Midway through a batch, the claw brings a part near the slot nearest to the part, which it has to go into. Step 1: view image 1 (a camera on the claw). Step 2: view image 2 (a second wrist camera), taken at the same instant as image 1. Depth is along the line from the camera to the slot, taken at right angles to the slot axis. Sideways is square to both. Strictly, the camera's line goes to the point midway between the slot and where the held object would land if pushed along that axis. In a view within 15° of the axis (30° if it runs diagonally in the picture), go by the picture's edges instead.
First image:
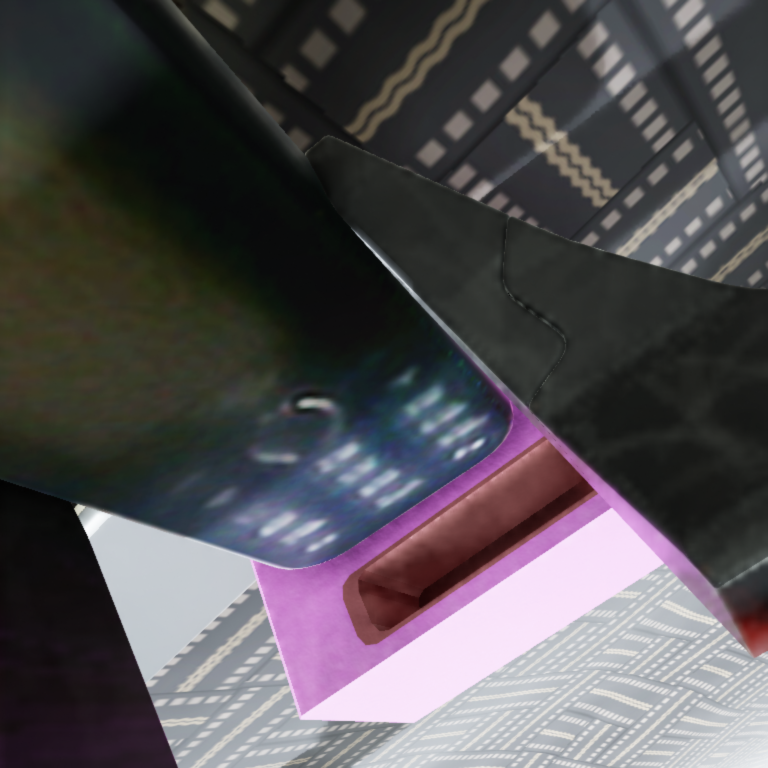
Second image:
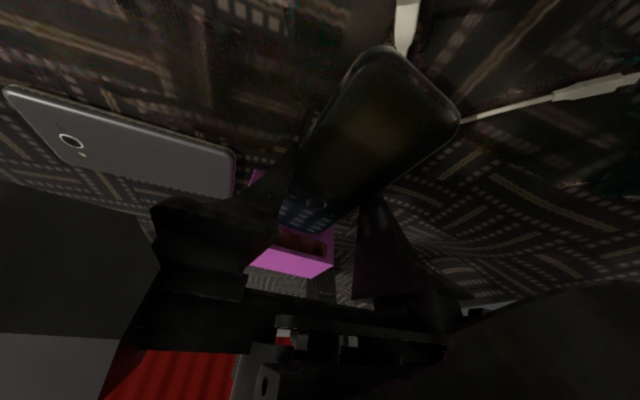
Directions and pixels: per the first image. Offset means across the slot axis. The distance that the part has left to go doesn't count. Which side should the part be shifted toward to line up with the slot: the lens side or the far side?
the lens side
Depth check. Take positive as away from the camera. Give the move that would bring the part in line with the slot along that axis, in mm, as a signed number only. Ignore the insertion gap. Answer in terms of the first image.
-17.4
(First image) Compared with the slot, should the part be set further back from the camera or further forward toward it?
Further forward
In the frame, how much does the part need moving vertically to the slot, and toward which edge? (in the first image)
0.9 mm, toward the bottom edge
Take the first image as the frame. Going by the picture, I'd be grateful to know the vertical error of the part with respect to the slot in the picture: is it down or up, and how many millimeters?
Up, 0.9 mm
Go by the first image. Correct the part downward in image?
Yes
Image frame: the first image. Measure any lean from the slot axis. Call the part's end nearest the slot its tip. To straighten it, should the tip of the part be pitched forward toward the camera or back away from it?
The tip should be pitched forward toward the camera.
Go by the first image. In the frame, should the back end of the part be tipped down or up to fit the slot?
down
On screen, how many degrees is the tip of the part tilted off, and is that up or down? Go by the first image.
2.1°, down
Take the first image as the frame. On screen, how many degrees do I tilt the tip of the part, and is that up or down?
2.1°, up
